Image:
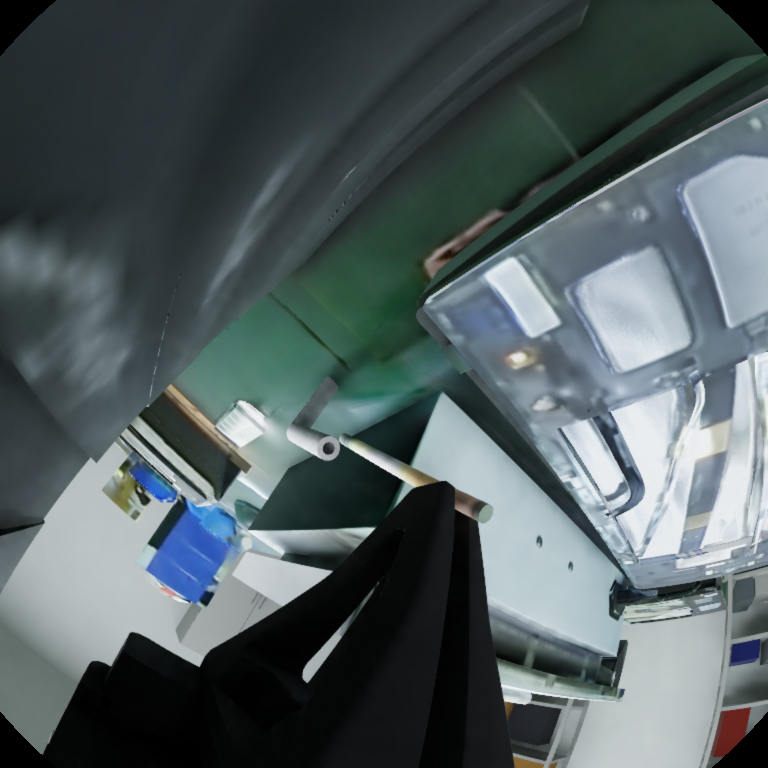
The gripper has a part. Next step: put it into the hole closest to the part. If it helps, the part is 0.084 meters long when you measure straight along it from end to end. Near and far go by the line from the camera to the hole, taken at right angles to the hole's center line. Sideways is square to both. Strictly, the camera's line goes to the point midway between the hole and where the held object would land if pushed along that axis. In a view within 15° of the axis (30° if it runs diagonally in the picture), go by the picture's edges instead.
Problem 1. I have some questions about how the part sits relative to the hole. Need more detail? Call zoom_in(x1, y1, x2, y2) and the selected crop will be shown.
zoom_in(310, 380, 410, 480)
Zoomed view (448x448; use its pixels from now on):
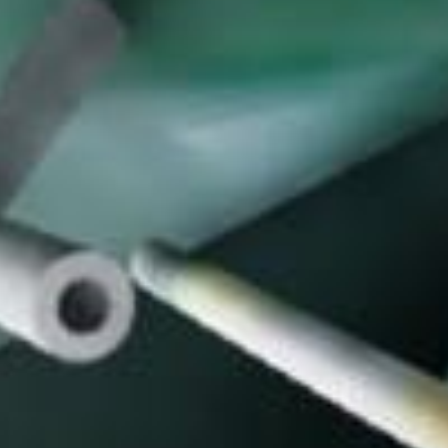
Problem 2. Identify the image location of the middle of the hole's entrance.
(83, 306)
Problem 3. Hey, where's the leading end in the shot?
(152, 262)
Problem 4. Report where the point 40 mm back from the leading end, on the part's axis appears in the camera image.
(360, 378)
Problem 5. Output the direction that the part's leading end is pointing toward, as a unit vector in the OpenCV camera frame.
[-0.48, -0.07, 0.88]
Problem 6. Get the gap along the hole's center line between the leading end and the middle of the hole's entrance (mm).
3.4 mm
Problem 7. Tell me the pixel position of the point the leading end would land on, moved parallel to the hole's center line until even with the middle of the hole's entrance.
(138, 257)
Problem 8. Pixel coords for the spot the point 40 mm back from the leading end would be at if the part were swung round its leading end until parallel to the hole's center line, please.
(384, 342)
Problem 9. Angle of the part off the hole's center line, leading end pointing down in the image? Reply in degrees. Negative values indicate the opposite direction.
-4
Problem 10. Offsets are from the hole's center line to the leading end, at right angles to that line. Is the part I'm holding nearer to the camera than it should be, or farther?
It's farther than it should be.
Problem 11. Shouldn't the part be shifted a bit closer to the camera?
Yes
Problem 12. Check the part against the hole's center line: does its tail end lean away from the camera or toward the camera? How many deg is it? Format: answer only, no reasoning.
toward, 1 degree
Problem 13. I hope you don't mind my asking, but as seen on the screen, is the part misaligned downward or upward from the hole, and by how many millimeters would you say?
Upward, 6.4 mm
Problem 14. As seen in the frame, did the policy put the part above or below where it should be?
Above
